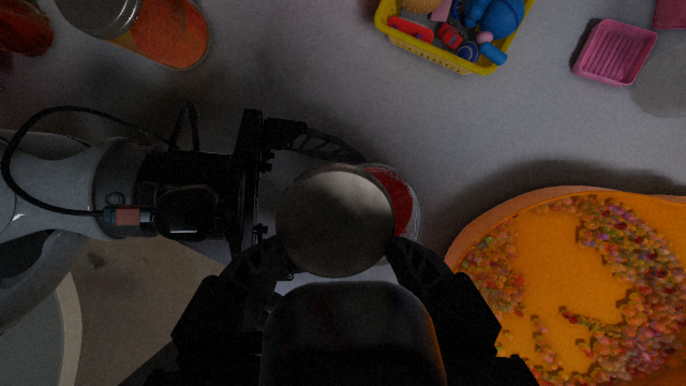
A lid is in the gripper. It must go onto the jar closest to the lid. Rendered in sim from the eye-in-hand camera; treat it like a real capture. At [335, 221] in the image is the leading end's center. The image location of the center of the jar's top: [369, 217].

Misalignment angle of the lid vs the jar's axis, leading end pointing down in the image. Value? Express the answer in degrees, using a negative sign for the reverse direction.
-9

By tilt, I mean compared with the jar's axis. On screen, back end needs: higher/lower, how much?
Higher, 9°

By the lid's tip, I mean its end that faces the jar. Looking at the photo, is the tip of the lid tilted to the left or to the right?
To the left.

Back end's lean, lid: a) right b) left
a

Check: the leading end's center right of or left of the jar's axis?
left

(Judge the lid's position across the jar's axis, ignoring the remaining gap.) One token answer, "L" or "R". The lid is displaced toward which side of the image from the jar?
L

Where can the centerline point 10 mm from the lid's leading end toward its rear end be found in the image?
[336, 227]

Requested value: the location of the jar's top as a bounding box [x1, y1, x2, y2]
[318, 164, 423, 267]

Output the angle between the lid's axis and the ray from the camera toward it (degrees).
23 degrees

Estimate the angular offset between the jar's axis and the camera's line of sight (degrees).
13 degrees

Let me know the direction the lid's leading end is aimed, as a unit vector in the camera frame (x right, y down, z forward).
[-0.05, -0.29, 0.96]
